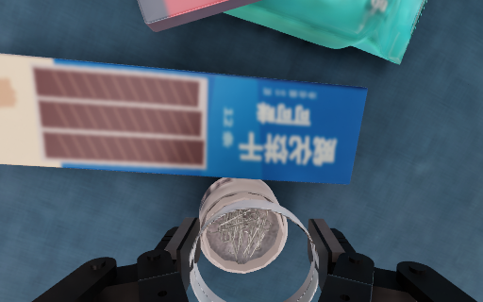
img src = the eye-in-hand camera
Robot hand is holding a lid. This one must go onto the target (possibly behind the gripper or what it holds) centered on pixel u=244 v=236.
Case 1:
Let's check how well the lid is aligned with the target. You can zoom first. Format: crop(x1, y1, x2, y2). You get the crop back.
crop(140, 102, 340, 302)
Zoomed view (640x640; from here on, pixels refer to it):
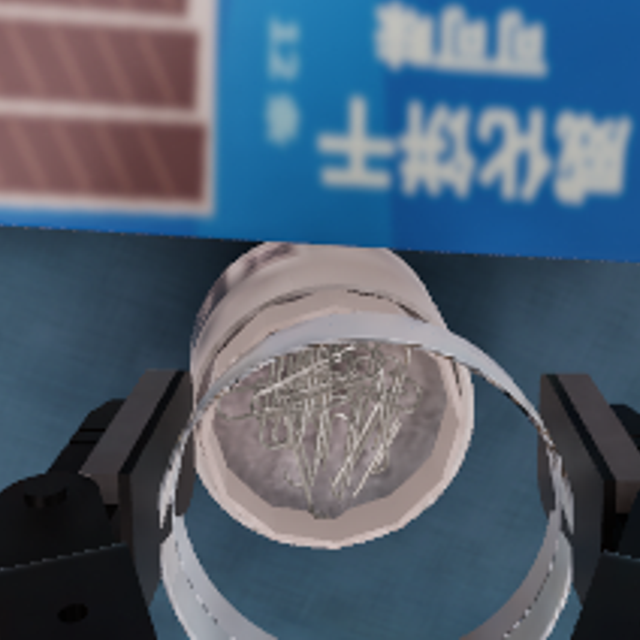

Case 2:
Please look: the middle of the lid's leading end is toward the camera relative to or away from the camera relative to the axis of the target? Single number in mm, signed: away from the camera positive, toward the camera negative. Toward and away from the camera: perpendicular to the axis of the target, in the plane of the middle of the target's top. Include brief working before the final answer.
Leading end at (364, 491), target at (335, 431)
Gap along the axis ≈ 33.1 mm
Pushed straight on, it lands at (338, 389)
Its miss has a component of 39.9 px toward the camera
Scale that way ≈ 4.78 px/mm
Offset = 39.9 / 4.78 = 8.3 mm
Answer: -8.3

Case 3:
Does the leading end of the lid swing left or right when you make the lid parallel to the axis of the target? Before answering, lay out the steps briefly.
Leading end at (364, 491)
10 mm back along its center line: (364, 526)
If it were straight, that would be at (374, 532)
The difference has a component of 8.6 px left
At about 7.03 px/mm, that's 8.6 / 7.03 = 1.2 mm
Its back end leans asin(1.2 / 10) = 7° that way, so its leading end points right
Answer: Left

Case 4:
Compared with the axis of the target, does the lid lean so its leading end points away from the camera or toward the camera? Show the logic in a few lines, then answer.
Leading end at (364, 491)
10 mm back along its center line: (364, 526)
If it were straight, that would be at (374, 532)
The difference has a component of 6.9 px toward the camera
At about 6.11 px/mm, that's 6.9 / 6.11 = 1.1 mm
Its back end leans asin(1.1 / 10) = 6° that way, so its leading end points away from the camera
Answer: Away
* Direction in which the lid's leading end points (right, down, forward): [0.04, -0.15, 0.99]
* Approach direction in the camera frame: [-0.11, -0.23, 0.97]
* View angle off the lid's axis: 28°
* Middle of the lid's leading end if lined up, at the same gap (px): (360, 541)
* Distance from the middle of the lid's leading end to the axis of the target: 8.7 mm
